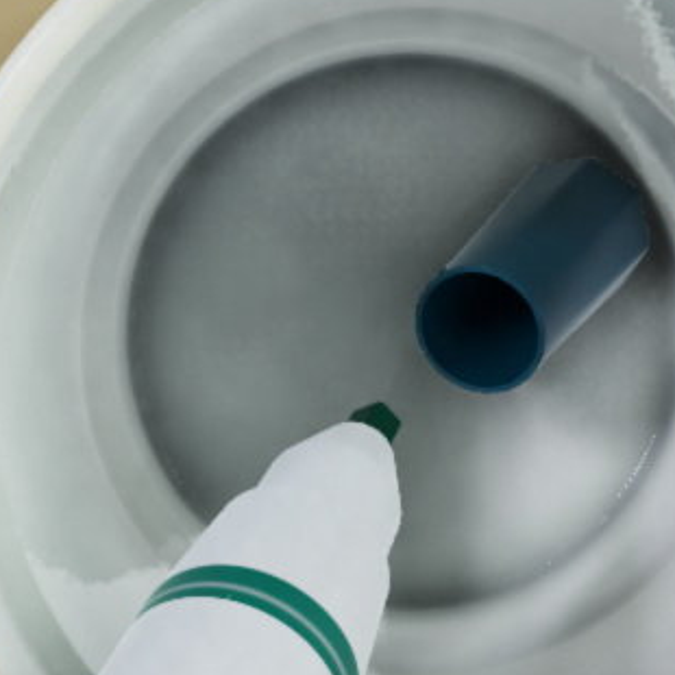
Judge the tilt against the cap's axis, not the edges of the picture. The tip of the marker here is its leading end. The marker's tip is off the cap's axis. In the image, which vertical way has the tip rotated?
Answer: Up
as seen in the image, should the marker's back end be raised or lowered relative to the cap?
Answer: it should be raised.
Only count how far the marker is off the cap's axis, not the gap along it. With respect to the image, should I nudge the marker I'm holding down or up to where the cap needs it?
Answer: down
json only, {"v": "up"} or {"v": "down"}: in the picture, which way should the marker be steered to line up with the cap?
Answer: {"v": "down"}
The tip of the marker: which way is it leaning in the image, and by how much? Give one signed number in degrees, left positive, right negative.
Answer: 7.4°
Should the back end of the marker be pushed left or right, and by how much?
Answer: Left, 7.4°
